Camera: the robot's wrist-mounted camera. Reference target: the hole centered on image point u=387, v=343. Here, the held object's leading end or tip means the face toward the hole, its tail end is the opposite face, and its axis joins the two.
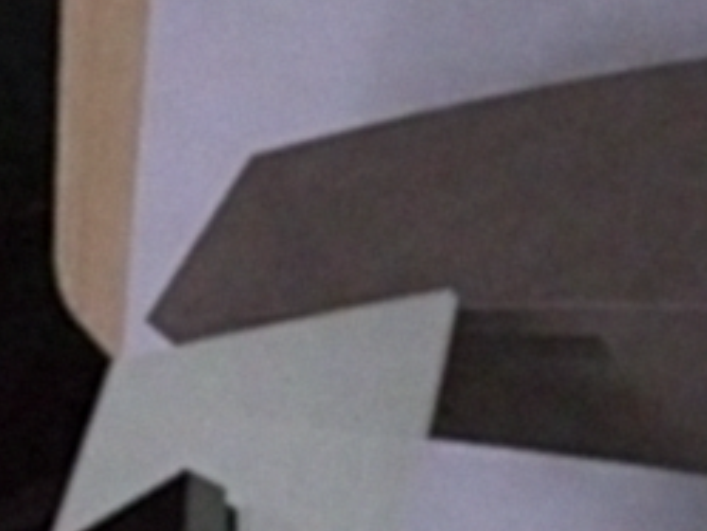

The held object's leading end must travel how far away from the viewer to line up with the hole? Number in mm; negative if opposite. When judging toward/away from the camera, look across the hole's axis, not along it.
0.0
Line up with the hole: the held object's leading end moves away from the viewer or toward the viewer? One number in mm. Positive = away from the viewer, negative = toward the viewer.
0.0
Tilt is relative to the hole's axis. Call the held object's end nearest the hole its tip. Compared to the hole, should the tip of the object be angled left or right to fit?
Right.
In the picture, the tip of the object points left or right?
left
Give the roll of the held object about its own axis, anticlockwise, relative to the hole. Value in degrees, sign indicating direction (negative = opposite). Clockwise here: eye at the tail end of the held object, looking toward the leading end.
-1
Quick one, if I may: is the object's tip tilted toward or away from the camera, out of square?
Away
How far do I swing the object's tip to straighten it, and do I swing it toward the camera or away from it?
2°, toward the camera
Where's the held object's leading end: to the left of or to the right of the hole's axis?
left
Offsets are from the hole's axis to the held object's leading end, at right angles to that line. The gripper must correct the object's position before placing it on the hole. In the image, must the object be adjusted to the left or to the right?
To the right
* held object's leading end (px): [253, 331]
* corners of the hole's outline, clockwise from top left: [227, 335], [600, 335], [616, 361], [245, 352]
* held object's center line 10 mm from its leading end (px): [232, 404]
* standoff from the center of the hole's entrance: 7.7 mm
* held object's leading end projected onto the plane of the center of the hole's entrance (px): [282, 282]
